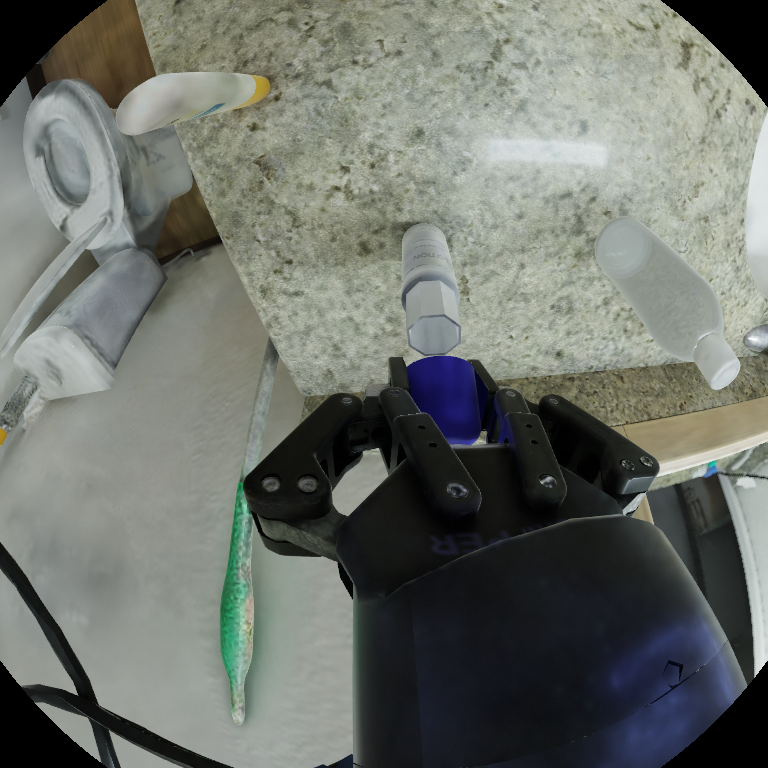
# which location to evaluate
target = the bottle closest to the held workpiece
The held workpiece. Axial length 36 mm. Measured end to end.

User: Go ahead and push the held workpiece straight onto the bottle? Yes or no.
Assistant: No. Swing the held workpiece's rear end 13 degrees nearer to the camera, pivoting on its leading end. Shift the held workpiece 7 mm nearer to the camera. Then slide it straight on.
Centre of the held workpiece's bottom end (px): [437, 375]
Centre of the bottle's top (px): [434, 336]
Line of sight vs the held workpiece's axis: 61 degrees
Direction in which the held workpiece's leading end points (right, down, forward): [0.00, -0.88, 0.47]
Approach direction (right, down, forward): [0.04, -0.76, 0.65]

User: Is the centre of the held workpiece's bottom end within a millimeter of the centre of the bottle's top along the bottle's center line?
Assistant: No
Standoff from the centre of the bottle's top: 21 mm
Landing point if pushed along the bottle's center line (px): [435, 346]
